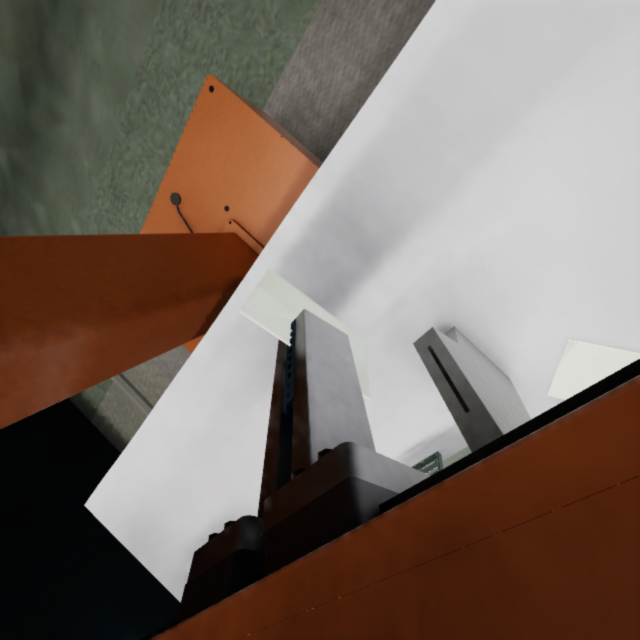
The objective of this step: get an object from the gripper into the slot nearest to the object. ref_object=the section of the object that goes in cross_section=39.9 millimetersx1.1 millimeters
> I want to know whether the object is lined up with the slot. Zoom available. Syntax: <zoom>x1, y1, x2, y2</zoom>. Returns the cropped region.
<zoom>170, 200, 480, 510</zoom>
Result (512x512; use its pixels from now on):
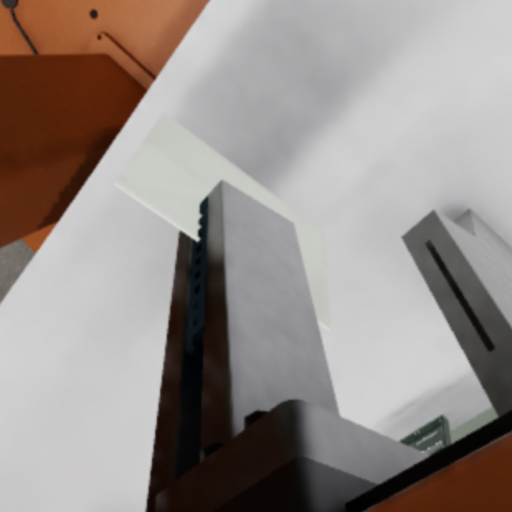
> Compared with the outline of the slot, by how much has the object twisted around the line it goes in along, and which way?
Clockwise, 3°.
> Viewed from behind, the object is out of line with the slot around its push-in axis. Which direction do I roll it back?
Counterclockwise
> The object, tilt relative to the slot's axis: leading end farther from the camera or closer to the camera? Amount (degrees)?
Closer, 13 deg
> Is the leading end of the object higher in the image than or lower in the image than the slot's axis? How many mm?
Lower, 14 mm
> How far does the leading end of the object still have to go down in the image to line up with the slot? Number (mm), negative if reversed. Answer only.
-14
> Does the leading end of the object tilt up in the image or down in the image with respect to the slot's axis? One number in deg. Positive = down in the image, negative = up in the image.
8
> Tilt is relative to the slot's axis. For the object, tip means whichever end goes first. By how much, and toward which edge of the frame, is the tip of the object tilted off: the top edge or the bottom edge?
8° toward the bottom edge
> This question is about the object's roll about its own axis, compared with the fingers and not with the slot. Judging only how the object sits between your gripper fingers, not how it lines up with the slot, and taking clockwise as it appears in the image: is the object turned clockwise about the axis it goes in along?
Yes
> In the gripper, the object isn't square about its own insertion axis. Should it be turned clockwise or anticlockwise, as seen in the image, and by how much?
anticlockwise, 2°
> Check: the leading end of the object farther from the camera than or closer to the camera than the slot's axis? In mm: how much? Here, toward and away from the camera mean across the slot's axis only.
Farther, 12 mm
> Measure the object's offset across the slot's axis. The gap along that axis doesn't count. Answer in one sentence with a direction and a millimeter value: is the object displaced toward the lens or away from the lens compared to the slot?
It is displaced 12 mm away from the lens.
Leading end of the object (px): (328, 278)
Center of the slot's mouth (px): (456, 290)
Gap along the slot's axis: 33 mm
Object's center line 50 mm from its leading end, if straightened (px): (176, 202)
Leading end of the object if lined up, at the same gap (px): (381, 246)
